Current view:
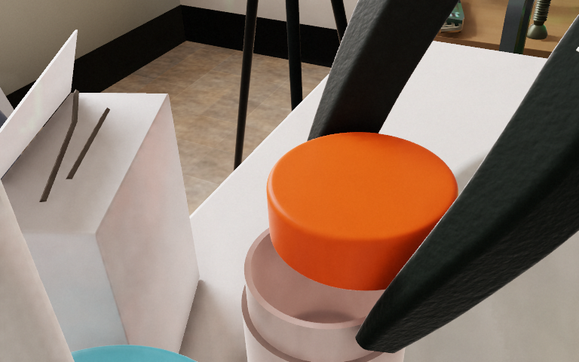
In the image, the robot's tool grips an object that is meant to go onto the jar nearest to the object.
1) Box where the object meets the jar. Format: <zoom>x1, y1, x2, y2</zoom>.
<zoom>170, 12, 520, 362</zoom>
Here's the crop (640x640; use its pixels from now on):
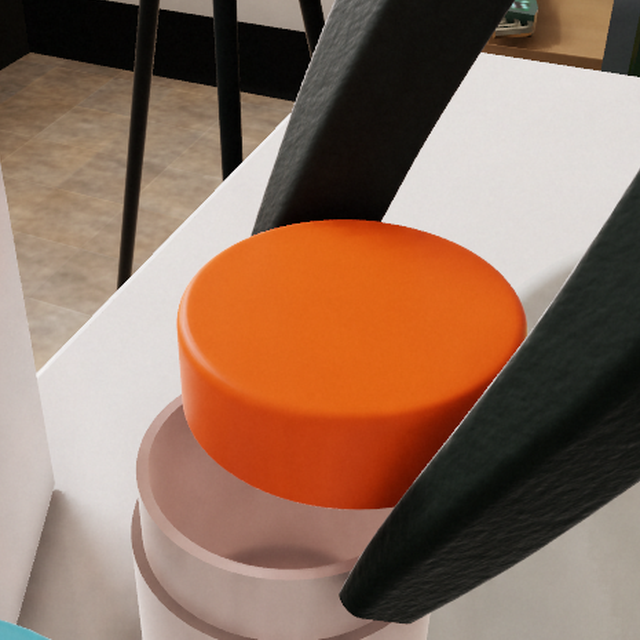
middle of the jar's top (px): [284, 460]
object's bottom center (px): [346, 390]
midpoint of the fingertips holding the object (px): [311, 450]
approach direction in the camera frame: [0.03, 0.80, 0.59]
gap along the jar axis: 10 mm
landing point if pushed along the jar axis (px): [343, 434]
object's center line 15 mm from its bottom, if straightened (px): [350, 318]

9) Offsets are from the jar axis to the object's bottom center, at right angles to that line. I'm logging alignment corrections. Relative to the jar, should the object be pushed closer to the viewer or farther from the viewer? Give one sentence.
It should be pushed closer to the viewer.

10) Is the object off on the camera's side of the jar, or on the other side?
the other side

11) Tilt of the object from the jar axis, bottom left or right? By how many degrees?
right, 1 degree

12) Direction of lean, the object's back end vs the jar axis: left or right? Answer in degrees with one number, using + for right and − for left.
-1

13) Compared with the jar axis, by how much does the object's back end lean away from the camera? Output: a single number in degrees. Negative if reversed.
1

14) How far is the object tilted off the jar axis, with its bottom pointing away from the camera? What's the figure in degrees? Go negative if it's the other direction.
-1
